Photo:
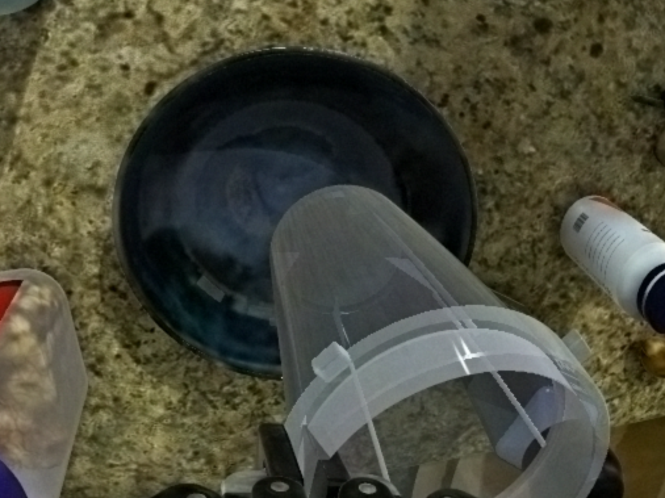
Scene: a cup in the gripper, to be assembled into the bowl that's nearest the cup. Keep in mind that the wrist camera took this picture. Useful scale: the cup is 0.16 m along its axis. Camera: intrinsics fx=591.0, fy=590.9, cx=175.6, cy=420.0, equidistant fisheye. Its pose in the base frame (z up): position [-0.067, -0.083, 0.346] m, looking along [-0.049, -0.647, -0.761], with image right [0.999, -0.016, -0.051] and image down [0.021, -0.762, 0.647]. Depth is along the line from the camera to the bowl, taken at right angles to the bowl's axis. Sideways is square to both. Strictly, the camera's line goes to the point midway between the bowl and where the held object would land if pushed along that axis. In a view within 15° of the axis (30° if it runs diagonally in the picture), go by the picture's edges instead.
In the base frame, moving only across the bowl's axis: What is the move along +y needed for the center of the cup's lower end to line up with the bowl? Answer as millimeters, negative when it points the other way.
7.8
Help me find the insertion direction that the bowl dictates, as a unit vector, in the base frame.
[0.00, 0.00, -1.00]
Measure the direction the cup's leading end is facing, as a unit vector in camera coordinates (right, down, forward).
[0.00, -0.66, 0.75]
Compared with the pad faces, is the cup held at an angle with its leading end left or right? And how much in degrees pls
Left, 2°
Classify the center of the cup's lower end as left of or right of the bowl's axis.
Right
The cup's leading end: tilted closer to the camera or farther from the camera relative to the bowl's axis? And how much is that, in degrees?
Closer, 2°
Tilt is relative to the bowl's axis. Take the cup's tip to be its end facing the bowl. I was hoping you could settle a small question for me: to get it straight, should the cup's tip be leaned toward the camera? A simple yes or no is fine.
No
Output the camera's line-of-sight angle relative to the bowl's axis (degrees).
23°
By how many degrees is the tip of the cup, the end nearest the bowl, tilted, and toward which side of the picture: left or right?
2° to the left
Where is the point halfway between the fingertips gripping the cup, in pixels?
[288, 455]
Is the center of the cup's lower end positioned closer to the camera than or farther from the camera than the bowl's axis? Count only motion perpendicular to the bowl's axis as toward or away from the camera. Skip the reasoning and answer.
Farther
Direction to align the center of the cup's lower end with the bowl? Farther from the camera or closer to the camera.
Closer
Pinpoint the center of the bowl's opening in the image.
[302, 232]
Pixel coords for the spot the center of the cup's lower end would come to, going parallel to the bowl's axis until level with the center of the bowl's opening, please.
[339, 248]
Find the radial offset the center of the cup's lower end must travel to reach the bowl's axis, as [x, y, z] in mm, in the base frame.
[-19.3, 7.8, 0.0]
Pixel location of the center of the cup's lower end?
[340, 251]
